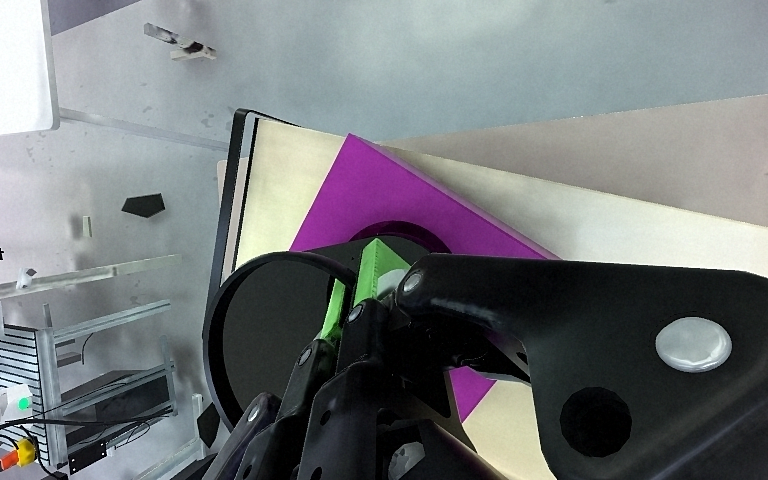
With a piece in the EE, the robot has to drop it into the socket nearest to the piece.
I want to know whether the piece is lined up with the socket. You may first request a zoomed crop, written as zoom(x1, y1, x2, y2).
zoom(270, 190, 560, 480)
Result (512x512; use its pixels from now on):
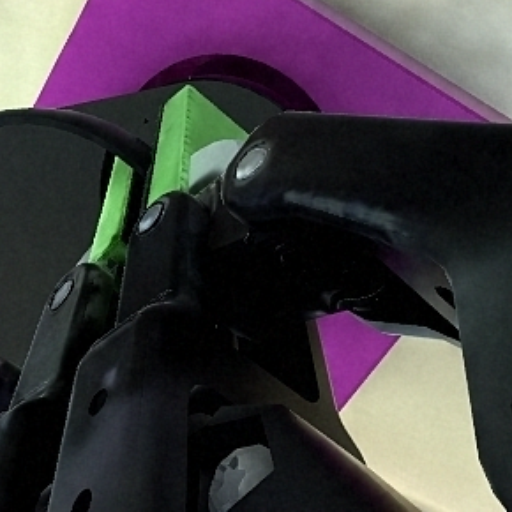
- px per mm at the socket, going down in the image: 3.0
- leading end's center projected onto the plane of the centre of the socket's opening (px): x=219, y=195
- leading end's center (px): x=218, y=196
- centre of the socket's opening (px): x=219, y=177
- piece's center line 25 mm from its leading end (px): x=187, y=216
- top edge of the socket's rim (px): x=220, y=53
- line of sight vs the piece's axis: 25°
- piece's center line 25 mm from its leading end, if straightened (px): x=187, y=216
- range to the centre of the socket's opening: 21.2 cm

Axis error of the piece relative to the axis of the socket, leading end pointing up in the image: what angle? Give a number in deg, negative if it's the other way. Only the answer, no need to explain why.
0

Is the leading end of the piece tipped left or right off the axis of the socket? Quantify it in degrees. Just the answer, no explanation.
0°
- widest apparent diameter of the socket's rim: 250 px
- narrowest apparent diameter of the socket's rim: 225 px

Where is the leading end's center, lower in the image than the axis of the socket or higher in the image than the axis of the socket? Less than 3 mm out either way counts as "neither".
lower
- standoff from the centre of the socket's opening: 1.1 mm
